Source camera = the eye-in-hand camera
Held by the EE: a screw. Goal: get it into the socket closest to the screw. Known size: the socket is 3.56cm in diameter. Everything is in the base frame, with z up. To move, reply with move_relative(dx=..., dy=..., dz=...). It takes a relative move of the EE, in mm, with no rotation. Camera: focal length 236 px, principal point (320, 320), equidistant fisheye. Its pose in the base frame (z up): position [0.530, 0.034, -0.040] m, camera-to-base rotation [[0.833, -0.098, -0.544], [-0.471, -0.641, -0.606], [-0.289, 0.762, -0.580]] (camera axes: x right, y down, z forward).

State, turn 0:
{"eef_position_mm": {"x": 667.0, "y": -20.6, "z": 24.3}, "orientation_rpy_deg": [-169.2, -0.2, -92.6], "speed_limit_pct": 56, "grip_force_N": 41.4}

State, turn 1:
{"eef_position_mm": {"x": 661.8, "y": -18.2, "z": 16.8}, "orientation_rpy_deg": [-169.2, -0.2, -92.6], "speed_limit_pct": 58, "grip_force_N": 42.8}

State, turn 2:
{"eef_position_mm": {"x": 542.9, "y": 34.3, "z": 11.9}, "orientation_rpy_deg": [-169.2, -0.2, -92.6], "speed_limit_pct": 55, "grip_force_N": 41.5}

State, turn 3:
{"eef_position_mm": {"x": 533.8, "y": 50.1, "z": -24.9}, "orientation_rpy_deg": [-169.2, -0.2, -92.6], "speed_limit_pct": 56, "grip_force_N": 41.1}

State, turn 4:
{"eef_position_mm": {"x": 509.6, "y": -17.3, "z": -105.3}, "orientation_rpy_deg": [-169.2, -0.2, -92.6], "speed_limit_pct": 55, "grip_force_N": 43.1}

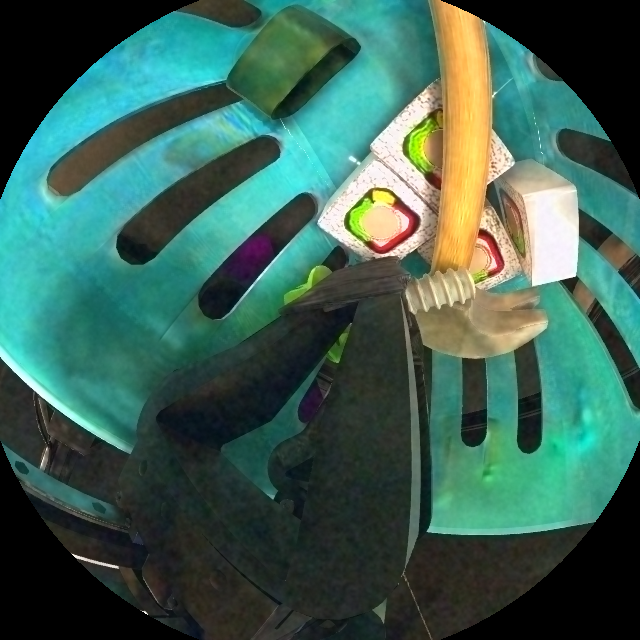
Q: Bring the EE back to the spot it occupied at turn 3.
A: move_relative(dx=24.2, dy=67.4, dz=80.4)
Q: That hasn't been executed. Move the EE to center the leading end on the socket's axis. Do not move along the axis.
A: move_relative(dx=0.0, dy=5.0, dz=-4.2)
